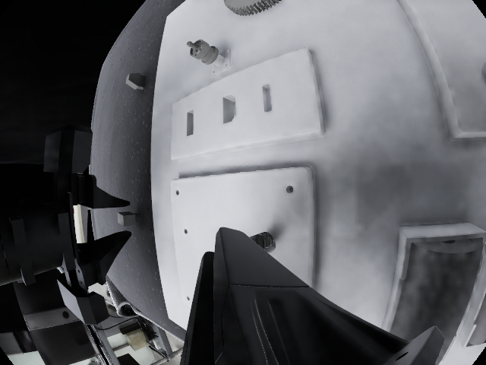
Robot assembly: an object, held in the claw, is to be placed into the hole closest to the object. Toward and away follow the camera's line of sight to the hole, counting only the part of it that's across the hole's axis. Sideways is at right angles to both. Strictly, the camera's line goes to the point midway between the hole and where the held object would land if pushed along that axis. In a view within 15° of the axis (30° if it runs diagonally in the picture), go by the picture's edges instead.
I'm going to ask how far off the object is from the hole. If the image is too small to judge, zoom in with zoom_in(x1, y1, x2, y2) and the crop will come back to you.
zoom_in(230, 180, 330, 280)
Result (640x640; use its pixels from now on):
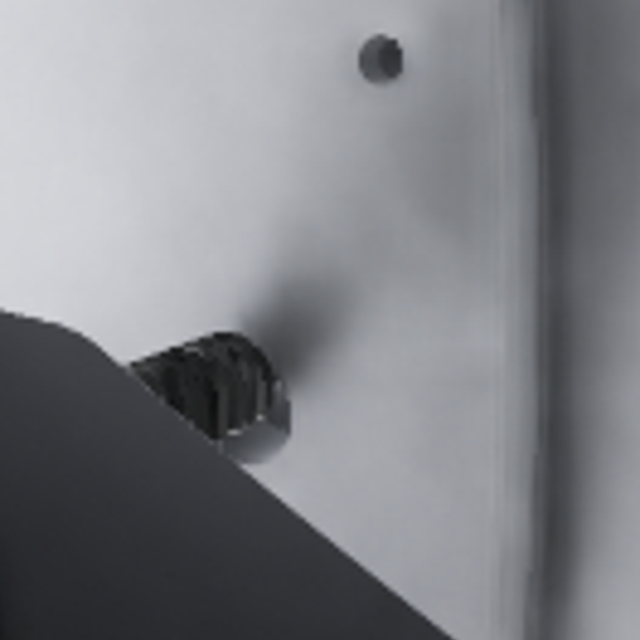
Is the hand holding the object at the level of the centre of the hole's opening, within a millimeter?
no
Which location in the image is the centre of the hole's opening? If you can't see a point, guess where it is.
(242, 413)
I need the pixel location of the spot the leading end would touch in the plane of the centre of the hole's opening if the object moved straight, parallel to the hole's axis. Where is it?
(251, 370)
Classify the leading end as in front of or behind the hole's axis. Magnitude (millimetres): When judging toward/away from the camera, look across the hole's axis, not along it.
in front, 2.7 mm
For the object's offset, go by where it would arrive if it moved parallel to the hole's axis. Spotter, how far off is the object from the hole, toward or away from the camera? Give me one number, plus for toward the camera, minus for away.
+2.7 mm
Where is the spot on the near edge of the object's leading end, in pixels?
(269, 359)
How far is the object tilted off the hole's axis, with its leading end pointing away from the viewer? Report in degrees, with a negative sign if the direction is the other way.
-3
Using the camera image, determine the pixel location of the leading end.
(232, 379)
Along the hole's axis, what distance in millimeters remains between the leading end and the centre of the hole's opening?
3.2 mm
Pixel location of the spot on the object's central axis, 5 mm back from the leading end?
(197, 394)
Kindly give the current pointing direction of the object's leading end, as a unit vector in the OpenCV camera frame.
[0.64, 0.00, 0.77]
